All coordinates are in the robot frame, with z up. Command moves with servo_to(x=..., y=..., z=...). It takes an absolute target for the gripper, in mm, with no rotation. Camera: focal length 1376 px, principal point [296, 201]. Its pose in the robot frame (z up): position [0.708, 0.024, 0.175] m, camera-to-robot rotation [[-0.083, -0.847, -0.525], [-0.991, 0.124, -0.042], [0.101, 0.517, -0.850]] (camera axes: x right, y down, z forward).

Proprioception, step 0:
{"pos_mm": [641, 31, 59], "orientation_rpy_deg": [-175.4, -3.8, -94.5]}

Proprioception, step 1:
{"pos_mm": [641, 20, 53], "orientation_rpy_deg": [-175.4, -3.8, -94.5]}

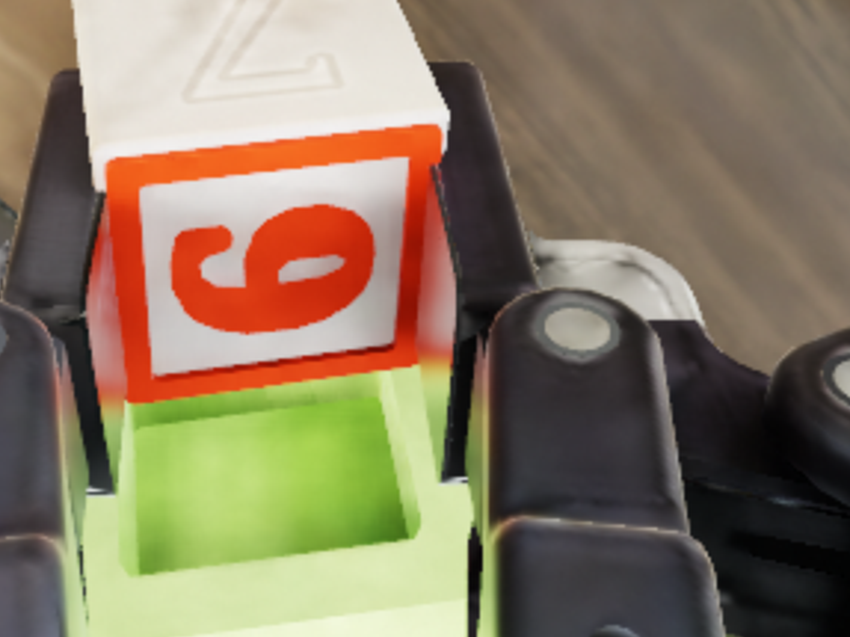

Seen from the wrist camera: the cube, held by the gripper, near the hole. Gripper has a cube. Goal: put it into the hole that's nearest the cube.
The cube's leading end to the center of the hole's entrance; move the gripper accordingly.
servo_to(x=622, y=21, z=54)
